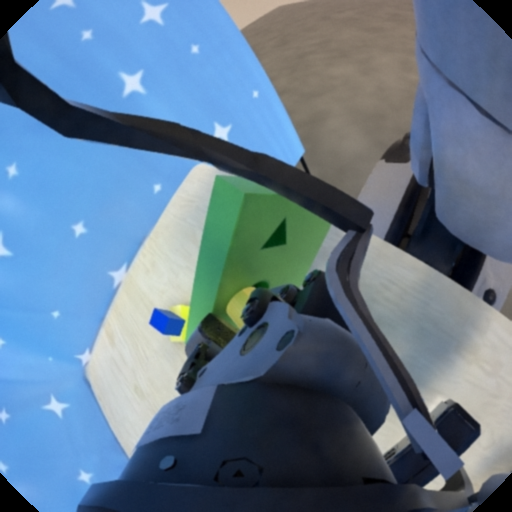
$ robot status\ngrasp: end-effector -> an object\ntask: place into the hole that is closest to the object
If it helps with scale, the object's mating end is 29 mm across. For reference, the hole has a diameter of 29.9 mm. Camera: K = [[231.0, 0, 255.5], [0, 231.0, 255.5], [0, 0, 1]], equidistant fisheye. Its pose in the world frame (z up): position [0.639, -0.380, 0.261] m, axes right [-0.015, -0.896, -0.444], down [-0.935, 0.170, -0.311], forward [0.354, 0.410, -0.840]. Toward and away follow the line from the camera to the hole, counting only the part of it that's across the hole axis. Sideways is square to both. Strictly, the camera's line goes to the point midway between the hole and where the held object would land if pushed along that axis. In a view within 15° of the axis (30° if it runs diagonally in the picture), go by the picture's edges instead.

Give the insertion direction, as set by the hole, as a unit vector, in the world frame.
[0.73, 0.69, 0.00]
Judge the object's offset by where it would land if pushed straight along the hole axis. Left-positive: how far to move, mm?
-10 mm
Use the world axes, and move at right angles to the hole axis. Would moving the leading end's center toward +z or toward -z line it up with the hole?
-z
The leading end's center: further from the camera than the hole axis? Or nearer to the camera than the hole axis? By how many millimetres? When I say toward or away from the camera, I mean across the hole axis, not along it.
Nearer, 8 mm
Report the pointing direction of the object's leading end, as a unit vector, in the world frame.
[0.72, 0.69, -0.02]
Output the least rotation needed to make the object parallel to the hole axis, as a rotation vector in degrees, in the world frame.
[1, -1, 0]
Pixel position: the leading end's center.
[242, 301]
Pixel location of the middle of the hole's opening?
[254, 296]
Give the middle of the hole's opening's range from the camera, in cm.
18.0 cm
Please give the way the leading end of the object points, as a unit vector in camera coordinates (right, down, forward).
[-0.62, -0.55, 0.56]
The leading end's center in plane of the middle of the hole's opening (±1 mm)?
Yes
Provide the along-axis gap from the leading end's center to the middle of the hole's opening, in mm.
1 mm
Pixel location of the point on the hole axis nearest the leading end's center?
[255, 296]
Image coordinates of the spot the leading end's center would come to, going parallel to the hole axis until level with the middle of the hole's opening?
[241, 301]
